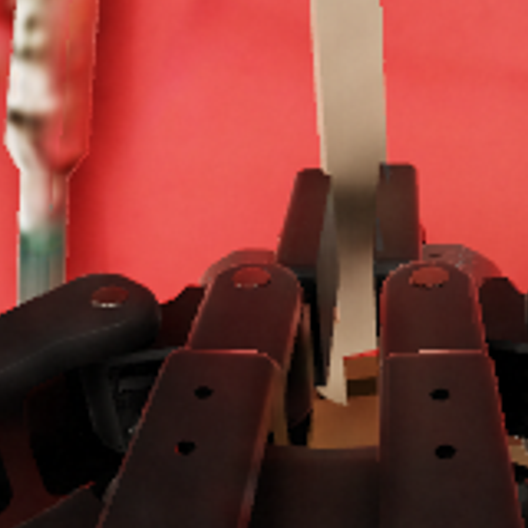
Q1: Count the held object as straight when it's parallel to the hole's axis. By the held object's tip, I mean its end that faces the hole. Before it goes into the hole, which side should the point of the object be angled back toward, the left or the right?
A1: It should be angled back toward the right.

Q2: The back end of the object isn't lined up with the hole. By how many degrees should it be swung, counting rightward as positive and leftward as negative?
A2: -8°

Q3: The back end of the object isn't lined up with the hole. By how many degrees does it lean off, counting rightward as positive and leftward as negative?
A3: +8°

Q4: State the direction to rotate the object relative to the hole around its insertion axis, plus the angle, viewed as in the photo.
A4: clockwise, 22°

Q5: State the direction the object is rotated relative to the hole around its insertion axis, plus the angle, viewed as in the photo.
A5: counterclockwise, 22°

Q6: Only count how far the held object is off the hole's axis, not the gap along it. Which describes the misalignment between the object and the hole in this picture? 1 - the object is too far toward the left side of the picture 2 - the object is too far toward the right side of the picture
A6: 1

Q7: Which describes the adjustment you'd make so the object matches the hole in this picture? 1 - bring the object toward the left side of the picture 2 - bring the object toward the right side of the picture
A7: 2

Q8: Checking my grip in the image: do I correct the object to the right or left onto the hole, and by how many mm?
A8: Right, 1.5 mm

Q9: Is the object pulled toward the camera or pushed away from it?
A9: pulled

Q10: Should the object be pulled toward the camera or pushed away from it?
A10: pushed

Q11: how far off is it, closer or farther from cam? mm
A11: closer, 3.0 mm

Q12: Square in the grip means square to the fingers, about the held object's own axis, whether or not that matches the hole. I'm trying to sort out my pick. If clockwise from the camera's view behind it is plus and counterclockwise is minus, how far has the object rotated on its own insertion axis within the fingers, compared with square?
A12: -22°

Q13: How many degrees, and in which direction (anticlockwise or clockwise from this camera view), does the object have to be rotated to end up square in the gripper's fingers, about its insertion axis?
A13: 22°, clockwise

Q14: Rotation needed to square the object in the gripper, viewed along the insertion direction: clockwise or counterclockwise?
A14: Clockwise
